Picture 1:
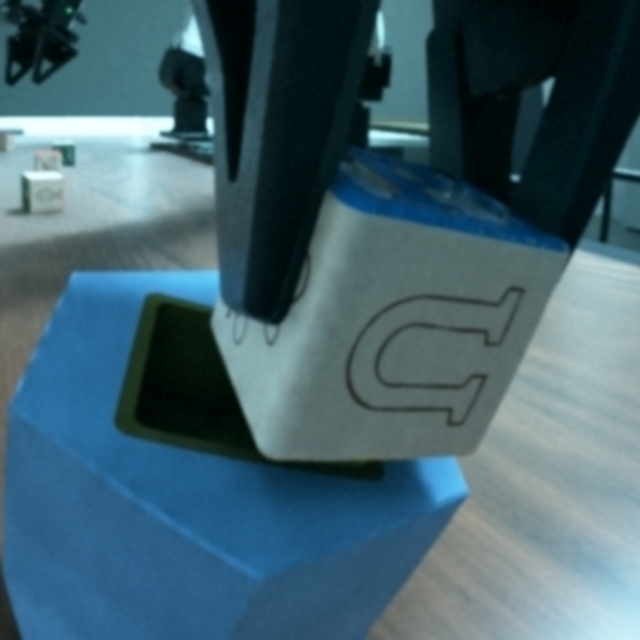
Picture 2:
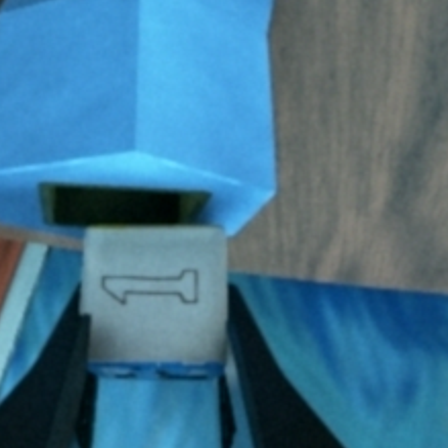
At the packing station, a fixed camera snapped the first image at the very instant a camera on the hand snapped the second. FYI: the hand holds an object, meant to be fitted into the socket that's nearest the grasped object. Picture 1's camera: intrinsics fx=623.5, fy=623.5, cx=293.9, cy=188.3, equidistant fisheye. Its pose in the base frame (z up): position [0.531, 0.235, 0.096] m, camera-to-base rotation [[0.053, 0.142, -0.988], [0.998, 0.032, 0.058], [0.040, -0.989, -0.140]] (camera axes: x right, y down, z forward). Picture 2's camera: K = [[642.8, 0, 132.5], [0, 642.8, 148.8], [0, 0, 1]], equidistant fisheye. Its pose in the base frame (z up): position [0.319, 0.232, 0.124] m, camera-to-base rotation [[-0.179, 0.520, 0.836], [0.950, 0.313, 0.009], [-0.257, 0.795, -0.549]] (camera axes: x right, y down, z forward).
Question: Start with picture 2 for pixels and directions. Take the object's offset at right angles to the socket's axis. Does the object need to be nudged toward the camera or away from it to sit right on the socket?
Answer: Toward it

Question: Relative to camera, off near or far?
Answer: Far

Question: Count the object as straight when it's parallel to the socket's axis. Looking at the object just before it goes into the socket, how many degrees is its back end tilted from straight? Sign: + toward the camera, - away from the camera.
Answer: +4°

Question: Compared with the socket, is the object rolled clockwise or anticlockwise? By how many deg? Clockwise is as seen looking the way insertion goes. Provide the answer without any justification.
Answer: 12 degrees anticlockwise

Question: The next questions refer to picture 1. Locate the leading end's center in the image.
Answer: (335, 391)

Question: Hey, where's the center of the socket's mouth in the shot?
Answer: (251, 377)

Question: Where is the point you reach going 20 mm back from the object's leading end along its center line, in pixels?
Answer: (385, 259)

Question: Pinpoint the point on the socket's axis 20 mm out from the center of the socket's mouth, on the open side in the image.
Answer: (292, 260)

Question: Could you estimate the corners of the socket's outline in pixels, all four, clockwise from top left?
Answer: (158, 299), (336, 341), (368, 468), (132, 424)

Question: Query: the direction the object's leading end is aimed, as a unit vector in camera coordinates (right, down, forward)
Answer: [-0.29, 0.93, 0.23]

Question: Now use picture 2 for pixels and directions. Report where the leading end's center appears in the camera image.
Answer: (160, 245)

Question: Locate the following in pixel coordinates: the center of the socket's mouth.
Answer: (120, 210)

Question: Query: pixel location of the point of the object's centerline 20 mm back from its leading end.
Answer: (158, 329)

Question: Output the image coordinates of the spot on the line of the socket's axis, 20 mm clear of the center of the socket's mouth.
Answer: (117, 298)

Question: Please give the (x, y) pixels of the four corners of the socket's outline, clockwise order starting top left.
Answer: (48, 184), (201, 193), (178, 231), (53, 224)

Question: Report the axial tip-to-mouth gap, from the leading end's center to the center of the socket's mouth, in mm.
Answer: 5.8

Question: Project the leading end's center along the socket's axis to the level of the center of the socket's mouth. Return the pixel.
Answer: (160, 221)

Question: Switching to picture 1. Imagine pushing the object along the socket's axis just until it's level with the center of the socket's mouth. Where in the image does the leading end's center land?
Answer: (321, 422)
